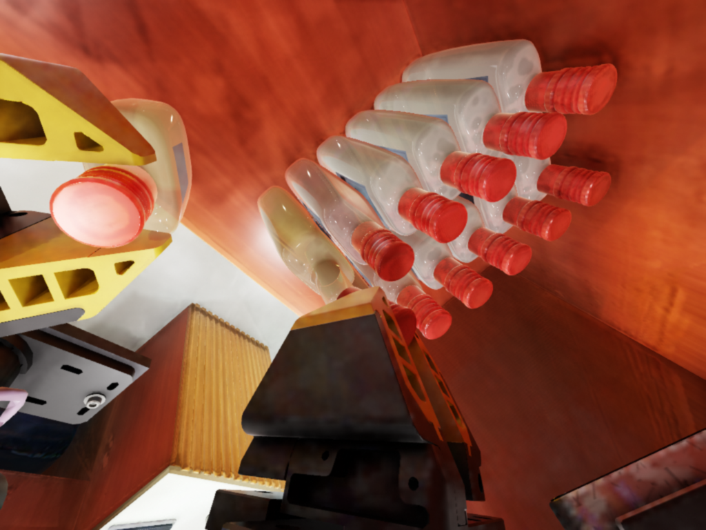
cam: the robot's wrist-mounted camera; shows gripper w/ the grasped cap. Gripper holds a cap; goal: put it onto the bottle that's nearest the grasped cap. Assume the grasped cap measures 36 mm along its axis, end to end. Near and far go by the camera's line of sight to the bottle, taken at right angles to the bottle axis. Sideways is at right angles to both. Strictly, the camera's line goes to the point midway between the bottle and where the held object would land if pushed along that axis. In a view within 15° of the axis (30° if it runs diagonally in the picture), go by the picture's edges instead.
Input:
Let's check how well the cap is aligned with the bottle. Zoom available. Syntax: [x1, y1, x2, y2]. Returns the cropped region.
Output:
[310, 240, 430, 360]
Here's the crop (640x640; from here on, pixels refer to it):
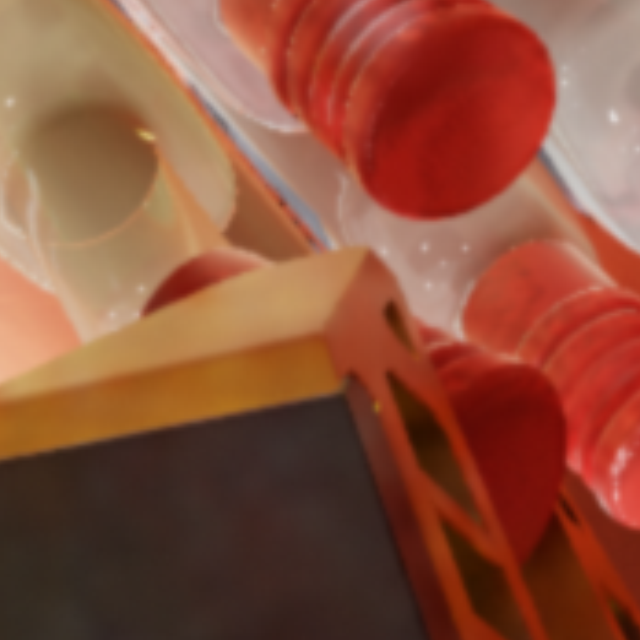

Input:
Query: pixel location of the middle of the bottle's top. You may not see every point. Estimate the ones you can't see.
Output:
(177, 325)

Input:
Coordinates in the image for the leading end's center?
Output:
(203, 346)

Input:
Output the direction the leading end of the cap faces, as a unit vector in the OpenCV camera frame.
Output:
[-0.66, -0.24, 0.71]

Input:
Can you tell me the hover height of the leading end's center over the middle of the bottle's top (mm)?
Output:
4.0

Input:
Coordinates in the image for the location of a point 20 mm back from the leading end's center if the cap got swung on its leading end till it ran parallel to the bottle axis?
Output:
(287, 474)

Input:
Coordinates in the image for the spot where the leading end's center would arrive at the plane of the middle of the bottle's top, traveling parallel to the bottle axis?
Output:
(188, 323)

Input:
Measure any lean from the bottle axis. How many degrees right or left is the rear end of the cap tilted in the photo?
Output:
21° right.

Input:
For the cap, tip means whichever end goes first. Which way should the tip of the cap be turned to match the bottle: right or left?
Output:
Right
